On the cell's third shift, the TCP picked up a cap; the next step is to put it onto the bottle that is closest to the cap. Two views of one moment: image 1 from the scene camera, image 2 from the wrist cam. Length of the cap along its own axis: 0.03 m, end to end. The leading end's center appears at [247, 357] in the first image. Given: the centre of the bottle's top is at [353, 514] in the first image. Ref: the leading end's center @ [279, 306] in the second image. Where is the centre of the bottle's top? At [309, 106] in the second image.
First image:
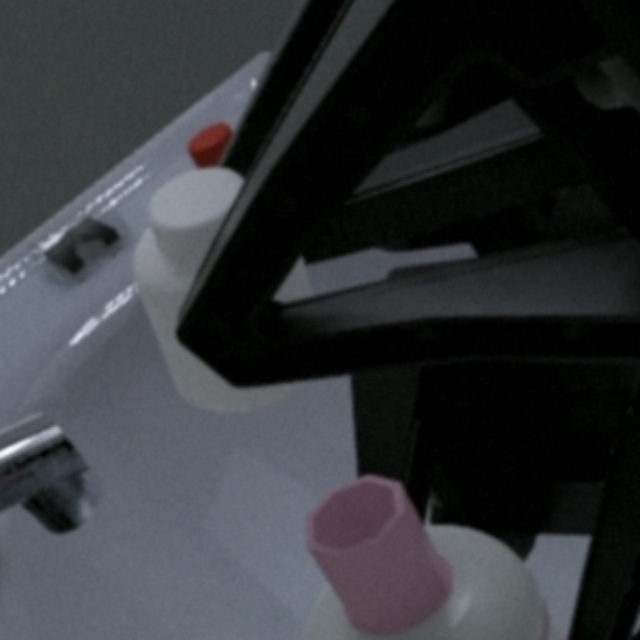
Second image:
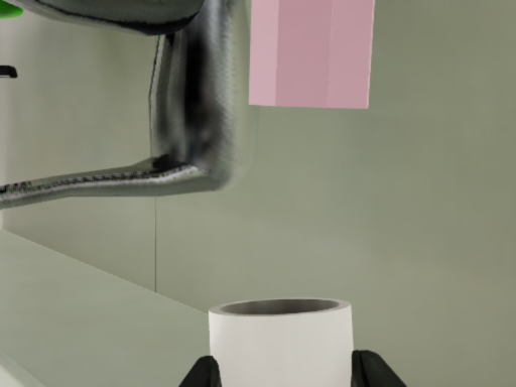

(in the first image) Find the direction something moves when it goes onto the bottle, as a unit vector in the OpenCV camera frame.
[0.47, 0.66, 0.59]

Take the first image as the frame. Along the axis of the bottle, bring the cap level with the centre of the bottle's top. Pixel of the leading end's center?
[334, 505]

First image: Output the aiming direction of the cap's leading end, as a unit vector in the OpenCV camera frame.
[0.27, 0.62, 0.73]

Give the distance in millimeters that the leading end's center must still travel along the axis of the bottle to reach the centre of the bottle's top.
33.1 mm

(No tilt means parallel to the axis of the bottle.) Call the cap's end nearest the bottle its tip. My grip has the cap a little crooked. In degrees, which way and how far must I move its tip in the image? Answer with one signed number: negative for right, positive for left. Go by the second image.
-5°

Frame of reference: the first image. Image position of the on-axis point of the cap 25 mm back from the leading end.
[204, 223]

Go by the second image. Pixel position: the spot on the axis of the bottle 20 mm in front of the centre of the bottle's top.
[304, 235]

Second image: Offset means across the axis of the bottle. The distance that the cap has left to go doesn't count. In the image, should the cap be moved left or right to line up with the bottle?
Right

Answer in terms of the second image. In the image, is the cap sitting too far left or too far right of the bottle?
Left

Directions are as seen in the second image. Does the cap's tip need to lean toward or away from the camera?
It needs to lean toward the camera.

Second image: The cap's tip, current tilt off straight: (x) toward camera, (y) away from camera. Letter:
y

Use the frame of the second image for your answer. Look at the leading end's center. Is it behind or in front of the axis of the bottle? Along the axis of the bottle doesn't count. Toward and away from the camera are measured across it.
behind

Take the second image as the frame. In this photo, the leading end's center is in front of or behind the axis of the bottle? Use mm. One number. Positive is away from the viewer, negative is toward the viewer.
3.8

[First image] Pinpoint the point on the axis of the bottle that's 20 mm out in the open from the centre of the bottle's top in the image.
[303, 427]

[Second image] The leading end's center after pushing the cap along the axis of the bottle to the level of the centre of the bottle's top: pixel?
[286, 105]

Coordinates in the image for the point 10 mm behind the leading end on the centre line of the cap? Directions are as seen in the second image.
[282, 366]

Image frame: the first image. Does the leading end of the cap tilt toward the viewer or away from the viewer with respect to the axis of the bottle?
away

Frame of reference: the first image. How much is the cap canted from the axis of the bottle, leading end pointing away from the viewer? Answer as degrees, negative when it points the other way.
10
